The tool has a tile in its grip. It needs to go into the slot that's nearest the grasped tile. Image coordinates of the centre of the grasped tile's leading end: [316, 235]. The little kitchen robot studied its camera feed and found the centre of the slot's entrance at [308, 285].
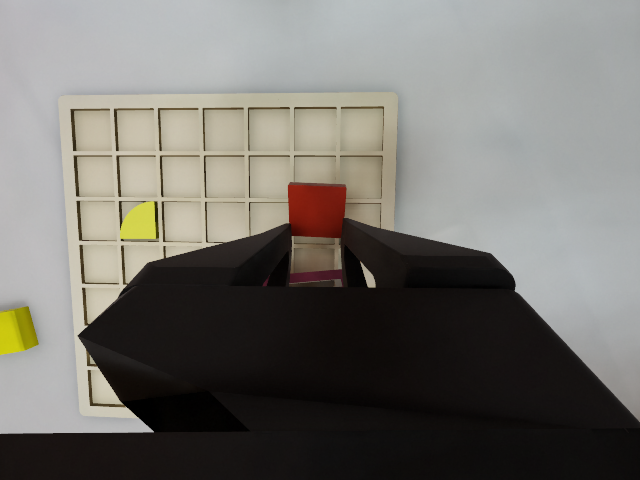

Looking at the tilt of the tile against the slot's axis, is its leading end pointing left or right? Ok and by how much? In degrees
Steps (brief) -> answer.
Leading end at [316, 235]
20 mm back along its center line: [317, 195]
If it were straight, that would be at [314, 195]
The difference has a component of 2.6 px right
At about 2.3 px/mm, that's 2.6 / 2.3 = 1.1 mm
Its rear end leans asin(1.1 / 20) = 3° that way, so its leading end points left
Answer: 3 degrees left
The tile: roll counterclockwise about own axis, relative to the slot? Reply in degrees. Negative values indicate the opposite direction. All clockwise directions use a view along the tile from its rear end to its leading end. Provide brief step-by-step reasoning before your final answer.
Across its leading end, its midline runs from [290, 234] to [342, 236]
Matched to the slot, that would run from [289, 236] to [342, 234]
So it's rolled about 9° clockwise
Answer: -9
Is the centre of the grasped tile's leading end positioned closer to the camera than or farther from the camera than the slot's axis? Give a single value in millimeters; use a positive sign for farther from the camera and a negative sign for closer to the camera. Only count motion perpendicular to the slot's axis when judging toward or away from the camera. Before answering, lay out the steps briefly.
Leading end at [316, 235], slot at [308, 285]
Gap along the axis ≈ 21.2 mm
Pushed straight in, it lands at [318, 270]
Its miss has a component of 14.0 px farther from the camera
Scale that way ≈ 1.29 px/mm
Offset = 14.0 / 1.29 = 10.9 mm
Answer: +10.9
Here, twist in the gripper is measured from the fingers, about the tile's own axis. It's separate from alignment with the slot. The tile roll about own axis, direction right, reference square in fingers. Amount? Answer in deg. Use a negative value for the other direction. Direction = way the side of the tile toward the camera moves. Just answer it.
-4
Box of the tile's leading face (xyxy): [289, 232, 342, 238]
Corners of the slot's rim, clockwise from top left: [281, 284], [334, 280], [335, 286], [281, 291]
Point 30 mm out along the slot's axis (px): [304, 230]
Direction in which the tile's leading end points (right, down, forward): [-0.02, 0.86, 0.51]
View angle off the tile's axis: 60 degrees
